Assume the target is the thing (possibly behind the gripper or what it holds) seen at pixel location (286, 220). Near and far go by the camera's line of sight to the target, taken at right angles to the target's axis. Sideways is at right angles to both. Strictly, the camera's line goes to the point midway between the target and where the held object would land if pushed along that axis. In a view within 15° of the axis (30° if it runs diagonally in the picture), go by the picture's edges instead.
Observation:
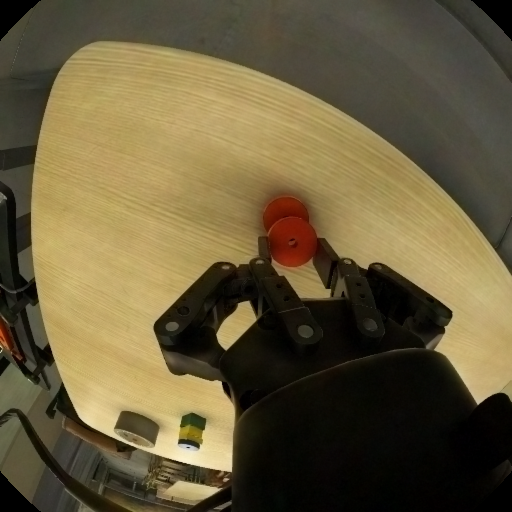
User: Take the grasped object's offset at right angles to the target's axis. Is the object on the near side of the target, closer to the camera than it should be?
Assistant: No
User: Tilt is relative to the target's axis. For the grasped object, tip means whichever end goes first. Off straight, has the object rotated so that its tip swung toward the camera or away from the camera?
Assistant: Away from the camera
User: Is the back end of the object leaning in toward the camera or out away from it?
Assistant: toward
